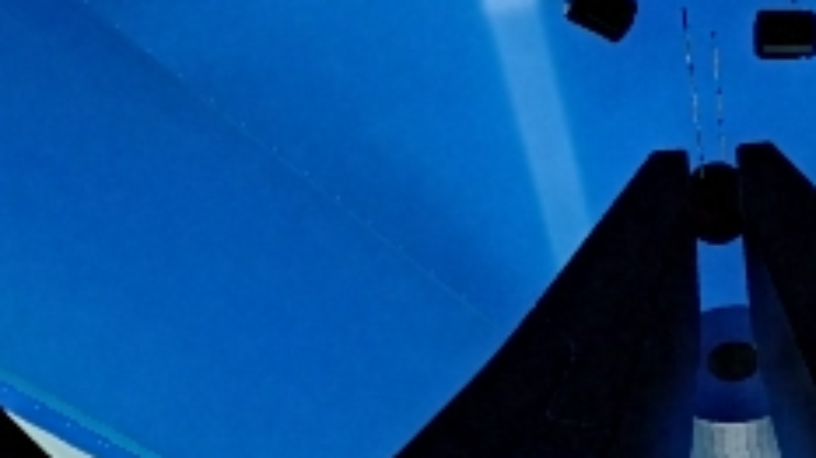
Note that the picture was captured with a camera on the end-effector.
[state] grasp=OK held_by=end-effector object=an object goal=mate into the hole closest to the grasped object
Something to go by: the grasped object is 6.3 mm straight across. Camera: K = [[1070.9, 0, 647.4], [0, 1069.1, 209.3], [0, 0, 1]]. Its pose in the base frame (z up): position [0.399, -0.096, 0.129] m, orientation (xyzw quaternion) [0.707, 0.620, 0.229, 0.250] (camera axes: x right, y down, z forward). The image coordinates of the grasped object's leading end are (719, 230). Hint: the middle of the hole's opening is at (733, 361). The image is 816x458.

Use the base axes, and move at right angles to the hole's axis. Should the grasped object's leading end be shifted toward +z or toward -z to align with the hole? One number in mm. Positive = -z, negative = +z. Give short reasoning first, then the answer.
Move to the right ≈ -0.1 mm, along [0.00, 1.00, -0.01]
Move away from the viewer ≈ 2.2 mm, along [0.00, -0.01, -1.00]
z: -0.1 × -0.01 + 2.2 × -1.0 = -2.2 mm
Answer: 2.2
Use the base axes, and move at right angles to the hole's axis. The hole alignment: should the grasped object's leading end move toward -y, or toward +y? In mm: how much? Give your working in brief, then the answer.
Move to the right ≈ -0.1 mm, along [0.00, 1.00, -0.01]
Move away from the viewer ≈ 2.2 mm, along [0.00, -0.01, -1.00]
y: -0.1 × 1.0 + 2.2 × -0.01 = -0.1 mm
Answer: -y, 0.1 mm
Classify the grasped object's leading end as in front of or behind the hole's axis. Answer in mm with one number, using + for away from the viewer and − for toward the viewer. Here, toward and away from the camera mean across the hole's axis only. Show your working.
Leading end at (719, 230), hole at (733, 361)
Gap along the axis ≈ 25.3 mm
Pushed straight in, it lands at (735, 373)
Its miss has a component of 12.4 px toward the viewer
Scale that way ≈ 5.67 px/mm
Offset = 12.4 / 5.67 = 2.2 mm
Answer: -2.2
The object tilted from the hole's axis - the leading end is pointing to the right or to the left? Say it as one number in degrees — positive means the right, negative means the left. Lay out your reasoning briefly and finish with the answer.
Leading end at (719, 230)
20 mm back along its center line: (705, 83)
If it were straight, that would be at (703, 88)
The difference has a component of 1.9 px to the right
At about 9.47 px/mm, that's 1.9 / 9.47 = 0.2 mm
Its back end leans asin(0.2 / 20) = 1° that way, so its leading end points to the left
Answer: -1
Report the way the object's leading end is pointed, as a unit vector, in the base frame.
[1.00, -0.01, 0.05]
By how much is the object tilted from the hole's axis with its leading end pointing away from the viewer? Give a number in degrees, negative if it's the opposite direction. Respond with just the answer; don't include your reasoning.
-3
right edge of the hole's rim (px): (760, 358)
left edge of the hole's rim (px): (706, 363)
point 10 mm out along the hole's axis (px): (727, 308)
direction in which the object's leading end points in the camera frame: [0.12, 0.79, 0.60]
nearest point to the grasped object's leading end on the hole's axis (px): (717, 218)
